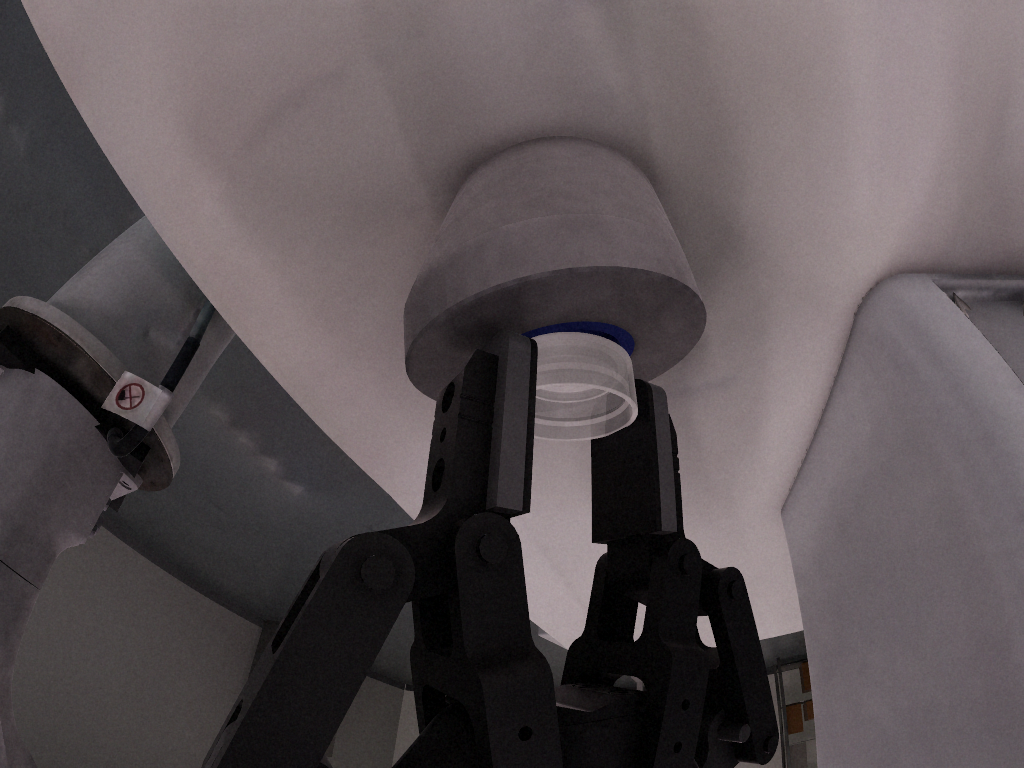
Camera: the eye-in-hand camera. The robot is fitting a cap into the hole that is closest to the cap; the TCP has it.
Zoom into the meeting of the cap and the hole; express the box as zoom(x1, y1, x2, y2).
zoom(410, 220, 700, 510)
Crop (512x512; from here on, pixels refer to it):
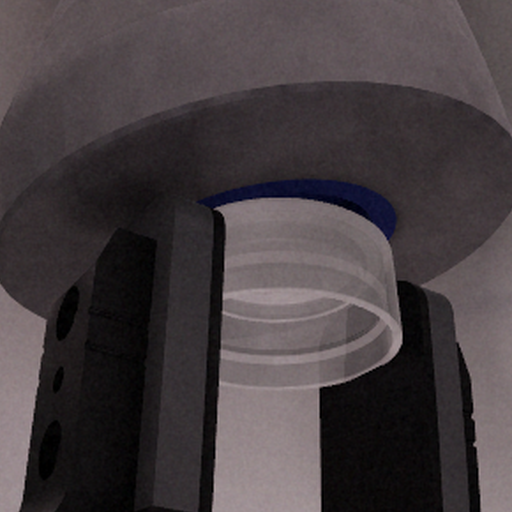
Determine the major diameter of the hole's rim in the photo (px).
222
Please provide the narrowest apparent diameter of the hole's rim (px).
92
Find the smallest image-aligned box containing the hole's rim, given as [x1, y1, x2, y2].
[155, 193, 372, 293]
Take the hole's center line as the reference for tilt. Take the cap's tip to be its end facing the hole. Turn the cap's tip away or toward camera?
toward
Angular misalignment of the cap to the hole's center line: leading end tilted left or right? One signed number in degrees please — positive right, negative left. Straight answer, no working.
9
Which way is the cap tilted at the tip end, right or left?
Right
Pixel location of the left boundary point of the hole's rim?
(156, 270)
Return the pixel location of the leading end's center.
(276, 259)
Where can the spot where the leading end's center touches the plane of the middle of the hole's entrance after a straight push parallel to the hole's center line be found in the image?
(270, 226)
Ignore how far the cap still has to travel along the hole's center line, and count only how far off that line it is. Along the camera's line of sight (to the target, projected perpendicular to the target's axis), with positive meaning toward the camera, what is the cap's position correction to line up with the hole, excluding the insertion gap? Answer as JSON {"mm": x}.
{"mm": -7.2}
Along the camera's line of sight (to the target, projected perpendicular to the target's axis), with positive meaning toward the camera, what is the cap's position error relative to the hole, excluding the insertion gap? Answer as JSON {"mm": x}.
{"mm": 7.2}
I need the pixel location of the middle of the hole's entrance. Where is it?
(264, 249)
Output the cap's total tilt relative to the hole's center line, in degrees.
11
